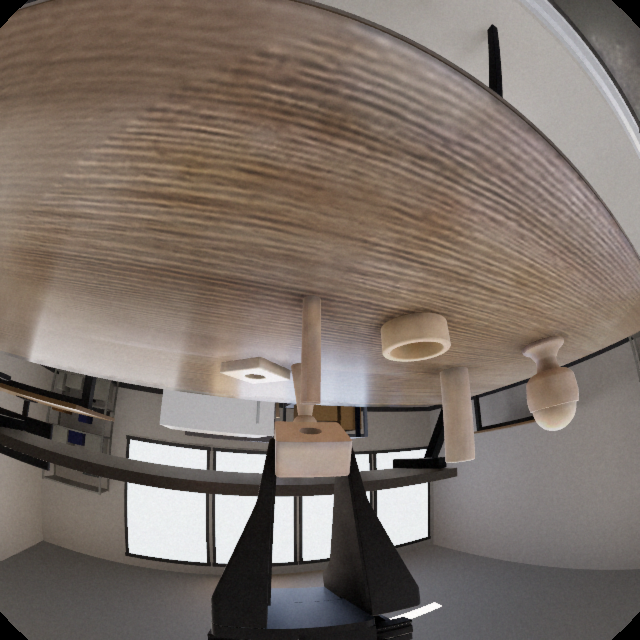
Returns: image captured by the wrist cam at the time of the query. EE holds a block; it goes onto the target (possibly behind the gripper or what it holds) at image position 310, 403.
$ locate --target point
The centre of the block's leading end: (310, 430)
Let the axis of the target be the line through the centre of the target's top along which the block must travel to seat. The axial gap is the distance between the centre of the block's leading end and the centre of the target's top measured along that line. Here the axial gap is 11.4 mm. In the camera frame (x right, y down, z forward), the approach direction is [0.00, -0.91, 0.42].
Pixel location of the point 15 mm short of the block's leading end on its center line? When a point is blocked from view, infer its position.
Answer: (309, 462)
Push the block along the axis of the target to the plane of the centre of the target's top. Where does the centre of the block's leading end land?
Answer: (310, 404)
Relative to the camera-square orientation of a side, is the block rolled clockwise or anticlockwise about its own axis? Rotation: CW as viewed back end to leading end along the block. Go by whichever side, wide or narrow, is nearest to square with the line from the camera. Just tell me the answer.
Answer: clockwise
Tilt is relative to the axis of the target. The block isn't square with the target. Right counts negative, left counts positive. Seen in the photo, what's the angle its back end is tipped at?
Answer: 2°
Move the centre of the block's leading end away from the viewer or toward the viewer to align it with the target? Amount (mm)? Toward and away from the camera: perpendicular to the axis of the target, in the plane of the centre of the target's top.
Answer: Unclear from this view: probably between 5.0 mm toward and 7.0 mm away. I'd look again from closer, or from another side.
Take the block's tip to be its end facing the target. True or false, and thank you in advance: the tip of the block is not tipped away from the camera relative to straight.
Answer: True
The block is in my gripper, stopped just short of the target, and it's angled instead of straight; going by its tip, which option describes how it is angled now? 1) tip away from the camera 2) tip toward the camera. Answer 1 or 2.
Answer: 2
